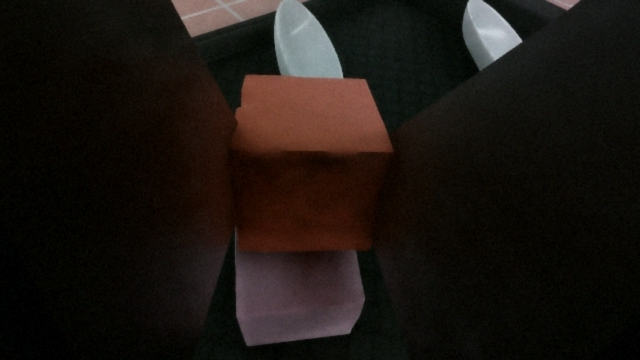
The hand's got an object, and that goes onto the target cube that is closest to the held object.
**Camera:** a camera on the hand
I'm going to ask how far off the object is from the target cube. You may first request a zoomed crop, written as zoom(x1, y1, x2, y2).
zoom(150, 40, 460, 350)
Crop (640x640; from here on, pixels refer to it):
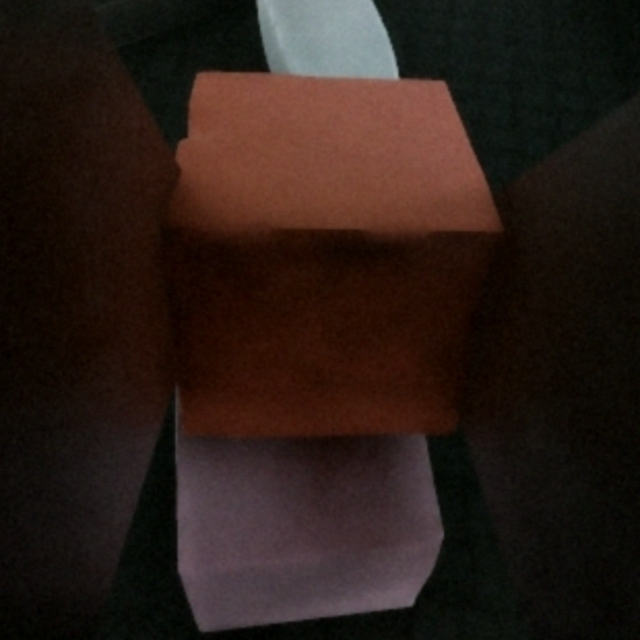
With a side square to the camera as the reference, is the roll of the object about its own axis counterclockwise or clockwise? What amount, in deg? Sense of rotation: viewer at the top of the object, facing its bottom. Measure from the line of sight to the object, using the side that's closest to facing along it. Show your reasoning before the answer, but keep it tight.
Across its bottom, its midline runs from [197, 335] to [433, 336]
Square to the camera, that would run from [198, 330] to [434, 342]
So it's rolled about 4° counterclockwise
=> 4° counterclockwise
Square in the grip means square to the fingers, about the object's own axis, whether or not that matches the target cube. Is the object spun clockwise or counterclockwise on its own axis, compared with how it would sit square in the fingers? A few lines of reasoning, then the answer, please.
Across its bottom, its midline runs from [197, 335] to [433, 336]
Square in the fingers, that would run from [197, 333] to [433, 339]
So it's rolled about 2° counterclockwise
=> counterclockwise
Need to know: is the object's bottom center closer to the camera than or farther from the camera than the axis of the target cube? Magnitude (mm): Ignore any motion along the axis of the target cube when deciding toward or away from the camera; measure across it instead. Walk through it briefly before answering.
Bottom at [317, 336], target cube at [300, 432]
Gap along the axis ≈ 5.0 mm
Pushed straight on, it lands at [316, 354]
Its miss has a component of 78.5 px farther from the camera
Scale that way ≈ 6.23 px/mm
Offset = 78.5 / 6.23 = 12.6 mm
=> 12.6 mm farther
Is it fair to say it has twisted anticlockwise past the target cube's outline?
No
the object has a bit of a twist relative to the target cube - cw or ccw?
cw
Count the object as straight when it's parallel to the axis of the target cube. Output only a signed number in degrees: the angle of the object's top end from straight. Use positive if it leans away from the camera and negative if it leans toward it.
14
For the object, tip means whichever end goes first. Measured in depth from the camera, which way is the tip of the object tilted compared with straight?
Toward the camera
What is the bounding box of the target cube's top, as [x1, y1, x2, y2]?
[170, 321, 450, 577]
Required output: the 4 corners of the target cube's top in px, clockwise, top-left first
[173, 338], [402, 321], [450, 543], [170, 577]
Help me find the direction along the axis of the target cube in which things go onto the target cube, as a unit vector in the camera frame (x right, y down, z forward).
[-0.07, 0.60, 0.80]
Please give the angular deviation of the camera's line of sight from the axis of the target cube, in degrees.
25
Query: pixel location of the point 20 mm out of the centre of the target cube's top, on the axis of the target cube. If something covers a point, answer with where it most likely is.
[302, 357]
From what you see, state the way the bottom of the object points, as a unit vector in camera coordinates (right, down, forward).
[-0.07, 0.77, 0.63]
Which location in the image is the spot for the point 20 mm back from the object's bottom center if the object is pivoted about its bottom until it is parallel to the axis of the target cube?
[322, 245]
